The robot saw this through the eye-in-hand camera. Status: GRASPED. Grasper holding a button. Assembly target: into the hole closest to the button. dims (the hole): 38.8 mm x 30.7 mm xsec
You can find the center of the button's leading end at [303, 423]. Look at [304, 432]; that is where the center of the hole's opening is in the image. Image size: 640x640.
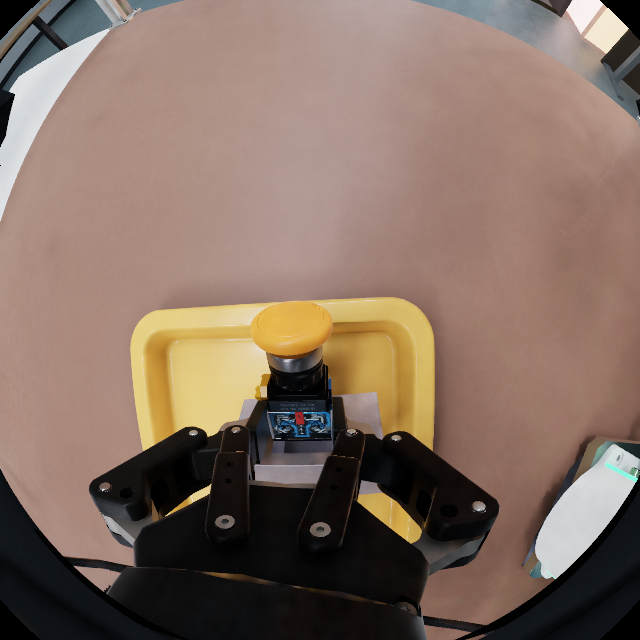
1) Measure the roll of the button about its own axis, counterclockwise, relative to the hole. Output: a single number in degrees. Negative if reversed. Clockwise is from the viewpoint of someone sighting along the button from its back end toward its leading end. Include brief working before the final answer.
Across its leading end, its midline runs from [275, 423] to [332, 422]
Matched to the hole, that would run from [275, 423] to [332, 423]
So it's rolled about 1° counterclockwise
Answer: 1
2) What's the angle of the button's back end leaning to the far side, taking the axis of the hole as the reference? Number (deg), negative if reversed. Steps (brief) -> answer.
If it were straight, the button would be seen about 38° from end-on
It's seen about 39° from end-on
Its back end leans 39 - 38 = 1° to the far side, so its leading end points to the near side
Answer: 1
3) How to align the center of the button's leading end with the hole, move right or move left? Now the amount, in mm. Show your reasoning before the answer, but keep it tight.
Leading end at [303, 423], hole at [304, 432]
Gap along the axis ≈ 3.9 mm
Pushed straight in, it lands at [304, 426]
Its miss has a component of 1.5 px right
Scale that way ≈ 1.58 px/mm
Offset = 1.5 / 1.58 = 0.9 mm
Answer: Left, 0.9 mm
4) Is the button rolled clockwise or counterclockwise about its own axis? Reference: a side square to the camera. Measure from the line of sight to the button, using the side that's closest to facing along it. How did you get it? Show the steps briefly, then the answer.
Across its leading end, its midline runs from [275, 423] to [332, 422]
Square to the camera, that would run from [275, 426] to [332, 419]
So it's rolled about 9° clockwise
Answer: Clockwise
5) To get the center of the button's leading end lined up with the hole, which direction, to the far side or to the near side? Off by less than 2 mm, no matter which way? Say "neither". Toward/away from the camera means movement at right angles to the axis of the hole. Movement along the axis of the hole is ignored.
Near side
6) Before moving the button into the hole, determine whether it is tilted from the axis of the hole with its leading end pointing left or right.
Left
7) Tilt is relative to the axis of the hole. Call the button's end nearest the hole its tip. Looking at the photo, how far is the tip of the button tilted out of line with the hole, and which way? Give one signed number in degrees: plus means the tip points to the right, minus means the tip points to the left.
-4°
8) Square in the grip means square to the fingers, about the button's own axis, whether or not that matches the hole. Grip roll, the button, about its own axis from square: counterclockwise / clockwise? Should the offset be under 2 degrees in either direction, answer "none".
none
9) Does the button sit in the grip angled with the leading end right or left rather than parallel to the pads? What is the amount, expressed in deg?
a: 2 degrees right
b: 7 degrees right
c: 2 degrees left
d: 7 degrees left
a
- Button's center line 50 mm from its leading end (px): [295, 362]
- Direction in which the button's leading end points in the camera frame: [0.05, 0.85, 0.52]
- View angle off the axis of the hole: 37 degrees
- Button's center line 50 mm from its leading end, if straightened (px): [289, 364]
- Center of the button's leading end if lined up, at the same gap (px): [303, 428]
